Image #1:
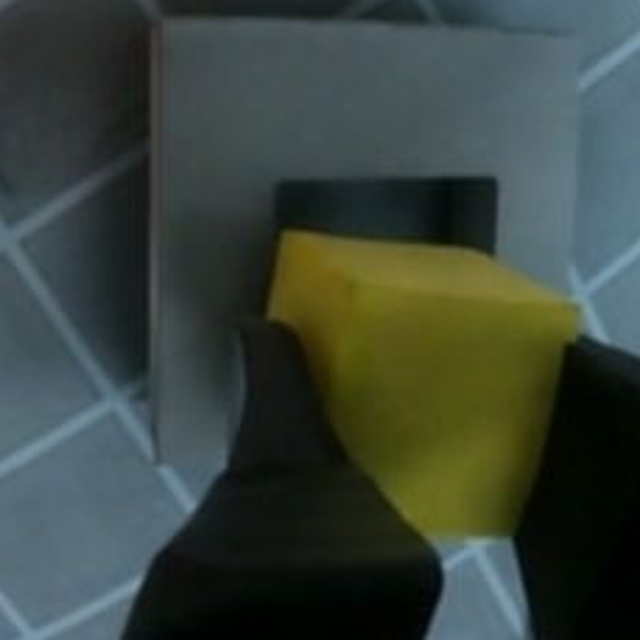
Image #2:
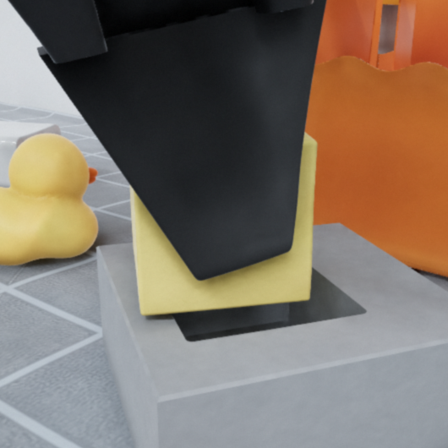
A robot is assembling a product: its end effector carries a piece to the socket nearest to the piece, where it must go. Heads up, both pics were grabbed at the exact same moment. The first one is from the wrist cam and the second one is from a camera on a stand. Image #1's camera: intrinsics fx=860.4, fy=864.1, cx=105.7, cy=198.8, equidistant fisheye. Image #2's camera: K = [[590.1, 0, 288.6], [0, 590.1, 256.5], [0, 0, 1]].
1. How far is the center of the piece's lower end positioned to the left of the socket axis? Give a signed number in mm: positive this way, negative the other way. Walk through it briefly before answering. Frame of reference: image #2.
Leading end at (215, 274), socket at (250, 288)
Gap along the axis ≈ 2.5 mm
Pushed straight in, it lands at (215, 284)
Its miss has a component of 35.1 px to the left
Scale that way ≈ 4.34 px/mm
Offset = 35.1 / 4.34 = 8.1 mm
Final answer: +8.1
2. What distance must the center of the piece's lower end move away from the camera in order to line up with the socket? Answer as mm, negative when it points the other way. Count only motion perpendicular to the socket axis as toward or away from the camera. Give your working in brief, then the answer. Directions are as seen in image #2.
Image #2: leading end at (215, 274), socket at (250, 288)
Image #1: leading end at (361, 342), socket at (385, 296)
Let g be the gap along the axis, d the offset away from image #2's camera, and s the offset to the right in image #2
s ≈ -8.1 mm
In image #2 it looks 3.0 mm out along the axis: 0.91 g + 0.42 d + 0.01 s = 3.0
In image #1 it looks 1.3 mm out along the axis: 0.37 g - 0.89 d - 0.26 s = 1.3
Solving: g = 2.5 mm, d = 1.9 mm
Final answer: -1.9
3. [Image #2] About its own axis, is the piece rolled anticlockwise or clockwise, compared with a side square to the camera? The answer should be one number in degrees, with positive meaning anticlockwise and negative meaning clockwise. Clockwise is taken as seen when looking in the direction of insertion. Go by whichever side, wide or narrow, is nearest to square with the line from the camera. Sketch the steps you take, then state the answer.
Across its leading end, its midline runs from (136, 280) to (288, 268)
Square to the camera, that would run from (137, 275) to (291, 273)
So it's rolled about 9° anticlockwise
Final answer: +9
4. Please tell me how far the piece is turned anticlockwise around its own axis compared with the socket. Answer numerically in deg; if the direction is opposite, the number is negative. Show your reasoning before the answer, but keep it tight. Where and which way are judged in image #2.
Across its leading end, its midline runs from (136, 280) to (288, 268)
Matched to the socket, that would run from (138, 285) to (285, 264)
So it's rolled about 8° clockwise
Final answer: -8
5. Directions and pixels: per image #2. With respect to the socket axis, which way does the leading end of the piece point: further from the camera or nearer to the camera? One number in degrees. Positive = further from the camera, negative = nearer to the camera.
+2
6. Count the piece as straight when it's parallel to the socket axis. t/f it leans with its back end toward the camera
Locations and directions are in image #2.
true
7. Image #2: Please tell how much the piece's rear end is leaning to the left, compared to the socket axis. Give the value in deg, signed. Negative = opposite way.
+1
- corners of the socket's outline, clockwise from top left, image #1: (273, 175), (499, 176), (481, 405), (265, 415)
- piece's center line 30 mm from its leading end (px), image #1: (427, 409)
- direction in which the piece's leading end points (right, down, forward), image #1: [-0.01, -0.14, 0.99]
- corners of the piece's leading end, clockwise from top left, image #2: (133, 250), (271, 241), (310, 301), (140, 318)
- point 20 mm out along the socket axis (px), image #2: (252, 205)
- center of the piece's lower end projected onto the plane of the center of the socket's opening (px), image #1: (357, 338)
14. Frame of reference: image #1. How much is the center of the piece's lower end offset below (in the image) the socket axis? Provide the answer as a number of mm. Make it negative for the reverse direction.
+7.0
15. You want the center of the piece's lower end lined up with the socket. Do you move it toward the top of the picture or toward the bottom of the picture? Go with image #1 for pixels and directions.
up
